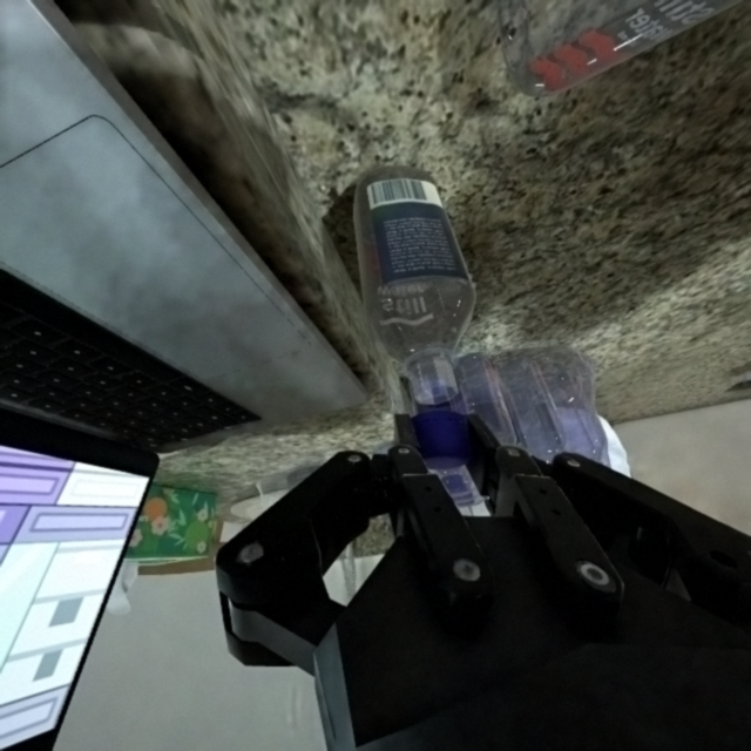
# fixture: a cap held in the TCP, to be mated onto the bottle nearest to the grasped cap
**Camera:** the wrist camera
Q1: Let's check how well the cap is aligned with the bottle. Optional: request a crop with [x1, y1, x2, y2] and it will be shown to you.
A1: [350, 360, 480, 490]
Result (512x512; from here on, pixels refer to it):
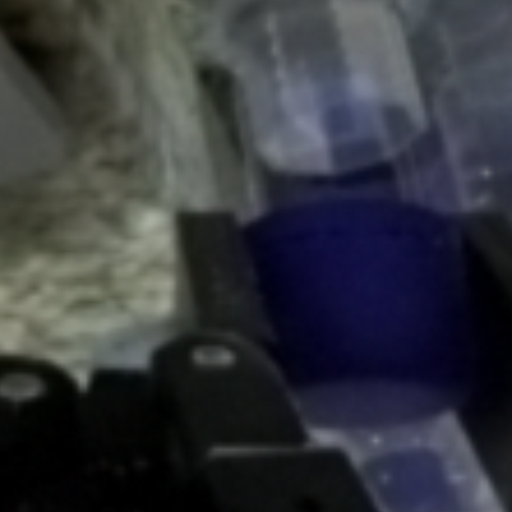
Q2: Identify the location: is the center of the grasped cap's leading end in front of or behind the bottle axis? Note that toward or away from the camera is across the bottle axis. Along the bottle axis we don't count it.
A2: in front
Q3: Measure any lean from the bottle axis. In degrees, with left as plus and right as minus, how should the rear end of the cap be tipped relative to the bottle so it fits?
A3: -6°
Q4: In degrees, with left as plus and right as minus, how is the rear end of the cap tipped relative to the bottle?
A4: +6°
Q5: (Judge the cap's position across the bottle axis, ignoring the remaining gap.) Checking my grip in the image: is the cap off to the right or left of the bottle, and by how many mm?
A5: Left, 3 mm
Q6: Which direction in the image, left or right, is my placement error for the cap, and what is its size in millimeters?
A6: Left, 3 mm
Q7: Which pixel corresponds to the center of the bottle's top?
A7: (341, 137)
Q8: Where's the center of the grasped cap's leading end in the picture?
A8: (341, 244)
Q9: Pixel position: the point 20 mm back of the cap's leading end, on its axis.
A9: (356, 401)
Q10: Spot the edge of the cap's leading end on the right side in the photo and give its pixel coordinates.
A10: (460, 233)
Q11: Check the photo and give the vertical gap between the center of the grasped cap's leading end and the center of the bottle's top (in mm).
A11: 17 mm
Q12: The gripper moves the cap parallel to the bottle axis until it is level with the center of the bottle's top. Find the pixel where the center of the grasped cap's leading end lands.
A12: (315, 125)
